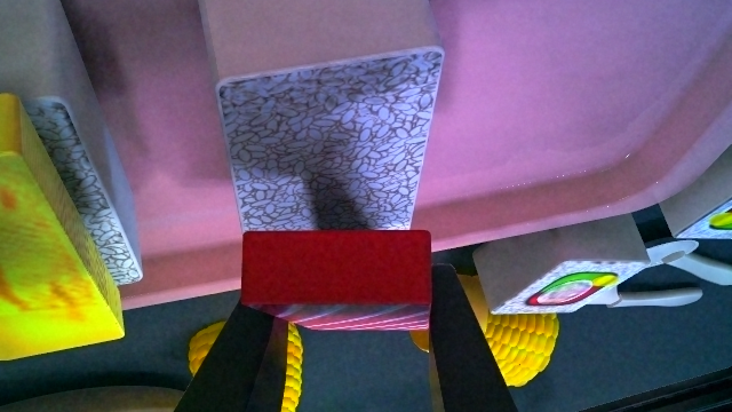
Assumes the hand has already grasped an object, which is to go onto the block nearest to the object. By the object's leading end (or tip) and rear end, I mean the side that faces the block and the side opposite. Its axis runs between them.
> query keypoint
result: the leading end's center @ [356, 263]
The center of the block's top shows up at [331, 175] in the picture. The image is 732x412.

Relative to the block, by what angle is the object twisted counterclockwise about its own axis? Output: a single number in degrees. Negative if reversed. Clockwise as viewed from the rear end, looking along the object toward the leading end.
8
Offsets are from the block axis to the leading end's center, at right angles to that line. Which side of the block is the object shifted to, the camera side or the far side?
The camera side, 4.5 mm.
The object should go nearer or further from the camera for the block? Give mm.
Further, 4.5 mm.
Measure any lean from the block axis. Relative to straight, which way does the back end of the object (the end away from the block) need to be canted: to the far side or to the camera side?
Camera side
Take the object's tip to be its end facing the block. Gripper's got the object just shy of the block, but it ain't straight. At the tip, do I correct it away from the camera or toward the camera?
Away
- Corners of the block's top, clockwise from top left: [210, 82], [451, 43], [410, 236], [246, 267]
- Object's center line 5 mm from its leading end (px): [356, 292]
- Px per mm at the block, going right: 5.3
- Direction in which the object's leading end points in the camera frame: [0.01, -0.98, 0.18]
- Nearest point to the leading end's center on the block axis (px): [355, 274]
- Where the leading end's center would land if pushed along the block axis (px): [331, 162]
